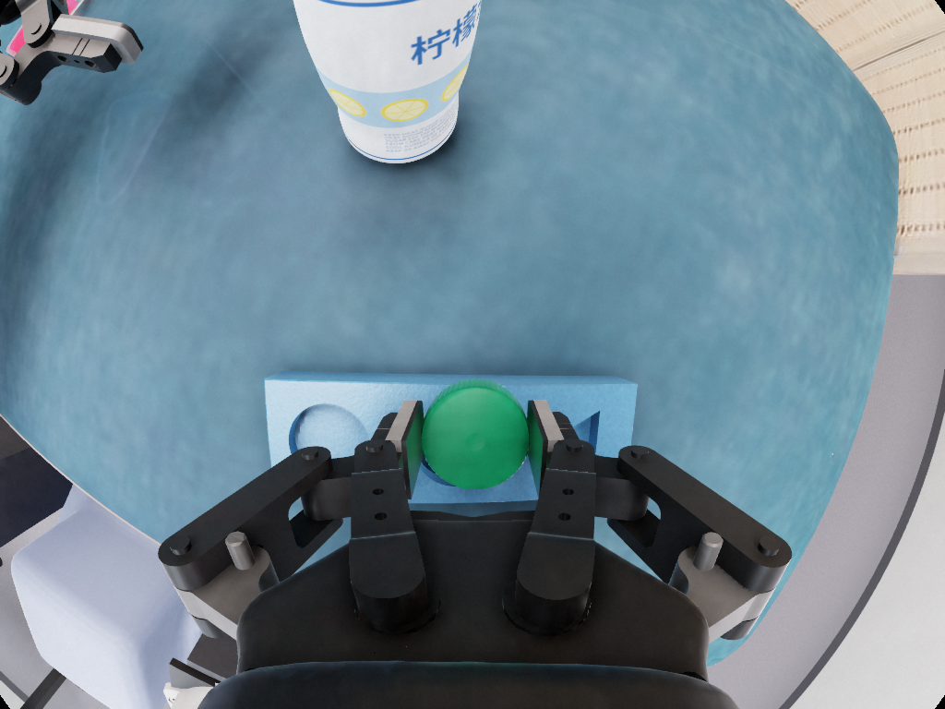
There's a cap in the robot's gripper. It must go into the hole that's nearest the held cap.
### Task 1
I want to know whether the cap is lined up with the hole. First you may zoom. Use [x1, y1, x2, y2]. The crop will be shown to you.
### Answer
[390, 250, 630, 490]
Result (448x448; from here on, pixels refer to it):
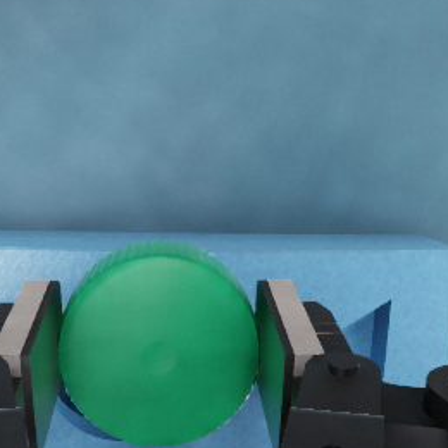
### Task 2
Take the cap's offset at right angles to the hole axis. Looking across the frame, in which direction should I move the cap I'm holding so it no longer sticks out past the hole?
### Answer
To the left.
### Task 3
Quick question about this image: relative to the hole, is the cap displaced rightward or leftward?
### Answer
It's displaced rightward.
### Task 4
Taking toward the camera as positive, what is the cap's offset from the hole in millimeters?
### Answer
17.0 mm
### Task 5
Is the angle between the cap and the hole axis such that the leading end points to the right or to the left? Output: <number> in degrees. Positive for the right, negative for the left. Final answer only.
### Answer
7
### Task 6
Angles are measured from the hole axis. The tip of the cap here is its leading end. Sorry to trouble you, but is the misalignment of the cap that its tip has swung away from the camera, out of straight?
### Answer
Yes
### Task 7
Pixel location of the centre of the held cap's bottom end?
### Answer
(158, 333)
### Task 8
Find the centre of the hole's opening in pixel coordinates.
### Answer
(124, 368)
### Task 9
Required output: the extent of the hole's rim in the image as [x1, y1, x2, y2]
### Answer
[44, 291, 202, 440]
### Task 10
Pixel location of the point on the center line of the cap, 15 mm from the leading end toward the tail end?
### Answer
(158, 353)
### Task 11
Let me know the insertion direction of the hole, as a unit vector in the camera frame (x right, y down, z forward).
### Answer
[-0.12, -0.10, 0.99]
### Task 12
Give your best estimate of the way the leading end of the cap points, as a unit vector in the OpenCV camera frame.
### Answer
[0.01, -0.09, 1.00]
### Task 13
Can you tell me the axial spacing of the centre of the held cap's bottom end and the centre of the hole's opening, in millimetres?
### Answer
32.5 mm
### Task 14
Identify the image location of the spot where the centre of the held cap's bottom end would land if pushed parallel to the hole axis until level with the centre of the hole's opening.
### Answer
(143, 298)
